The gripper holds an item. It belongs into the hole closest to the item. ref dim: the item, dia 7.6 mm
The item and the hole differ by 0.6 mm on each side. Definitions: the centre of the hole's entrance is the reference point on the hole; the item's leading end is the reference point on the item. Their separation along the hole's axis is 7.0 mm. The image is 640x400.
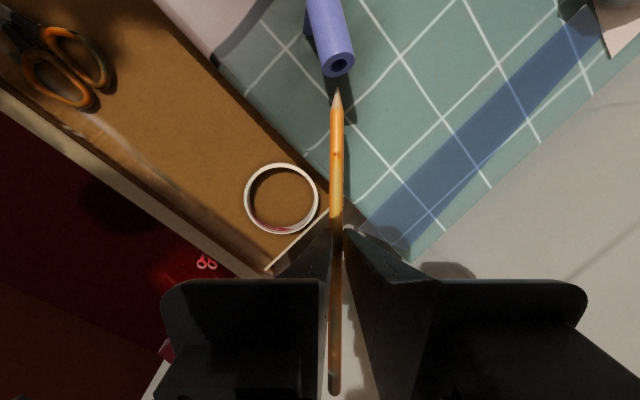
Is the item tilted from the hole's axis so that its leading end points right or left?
right

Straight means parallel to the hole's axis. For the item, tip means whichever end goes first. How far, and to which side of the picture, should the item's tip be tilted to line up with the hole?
14.5° to the left

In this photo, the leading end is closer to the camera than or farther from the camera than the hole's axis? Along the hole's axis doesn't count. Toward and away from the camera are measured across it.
farther

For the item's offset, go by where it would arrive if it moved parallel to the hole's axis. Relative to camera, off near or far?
Far
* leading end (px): (337, 86)
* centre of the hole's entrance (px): (338, 65)
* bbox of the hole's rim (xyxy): [330, 59, 346, 71]
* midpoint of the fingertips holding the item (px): (334, 237)
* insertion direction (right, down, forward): [-0.24, -0.97, 0.04]
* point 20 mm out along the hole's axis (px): (347, 102)
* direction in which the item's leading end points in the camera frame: [0.01, -1.00, -0.01]
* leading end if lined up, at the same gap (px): (341, 78)
